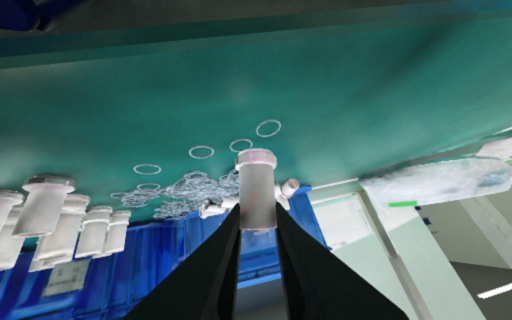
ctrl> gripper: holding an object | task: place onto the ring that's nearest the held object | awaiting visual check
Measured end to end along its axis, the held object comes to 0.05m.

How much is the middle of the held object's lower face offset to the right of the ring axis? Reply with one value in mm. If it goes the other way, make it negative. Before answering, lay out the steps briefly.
Leading end at [255, 154], ring at [268, 129]
Gap along the axis ≈ 31.3 mm
Pushed straight on, it lands at [247, 122]
Its miss has a component of 18.2 px to the left
Scale that way ≈ 1.13 px/mm
Offset = 18.2 / 1.13 = 16.1 mm
So: -16.1

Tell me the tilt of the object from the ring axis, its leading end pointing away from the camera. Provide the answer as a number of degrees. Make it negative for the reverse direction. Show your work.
If it were straight, the object would be seen about 63° from end-on
It's seen about 69° from end-on
Its back end leans 69 - 63 = 6° further from the camera, so its leading end points nearer to the camera
So: -6

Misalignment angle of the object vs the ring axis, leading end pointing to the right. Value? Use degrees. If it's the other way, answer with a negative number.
11

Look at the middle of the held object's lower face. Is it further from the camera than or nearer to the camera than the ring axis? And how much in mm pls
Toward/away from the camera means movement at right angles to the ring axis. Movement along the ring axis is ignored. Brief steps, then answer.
Leading end at [255, 154], ring at [268, 129]
Gap along the axis ≈ 31.3 mm
Pushed straight on, it lands at [247, 122]
Its miss has a component of 12.5 px nearer to the camera
Scale that way ≈ 0.69 px/mm
Offset = 12.5 / 0.69 = 18.1 mm
So: nearer, 18.1 mm

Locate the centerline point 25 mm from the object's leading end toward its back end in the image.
[256, 188]

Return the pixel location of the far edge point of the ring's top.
[269, 136]

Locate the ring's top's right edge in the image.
[281, 125]

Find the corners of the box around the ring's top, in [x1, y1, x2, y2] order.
[255, 120, 281, 136]

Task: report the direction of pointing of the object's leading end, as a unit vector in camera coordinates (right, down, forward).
[-0.04, -0.95, 0.32]
